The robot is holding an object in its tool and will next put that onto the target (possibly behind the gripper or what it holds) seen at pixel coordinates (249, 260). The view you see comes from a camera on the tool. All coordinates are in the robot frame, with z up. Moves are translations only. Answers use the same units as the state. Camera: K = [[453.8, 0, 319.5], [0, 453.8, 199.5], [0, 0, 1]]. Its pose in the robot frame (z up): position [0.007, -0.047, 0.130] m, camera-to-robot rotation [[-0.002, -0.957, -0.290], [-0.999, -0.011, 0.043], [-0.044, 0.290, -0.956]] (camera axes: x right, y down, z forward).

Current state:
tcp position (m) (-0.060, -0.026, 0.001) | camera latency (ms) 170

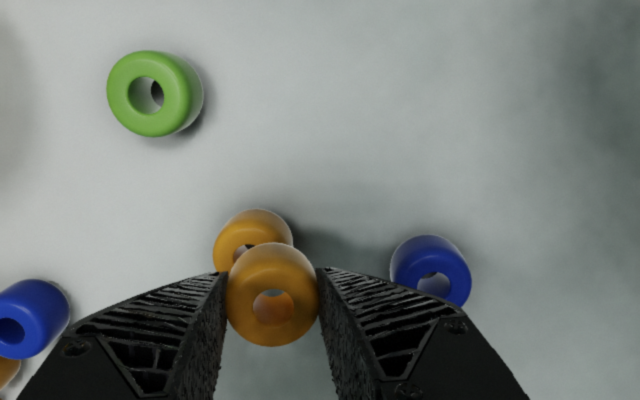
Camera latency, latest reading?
170 ms
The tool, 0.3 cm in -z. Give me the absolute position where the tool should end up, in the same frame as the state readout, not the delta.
(-0.060, -0.026, -0.002)
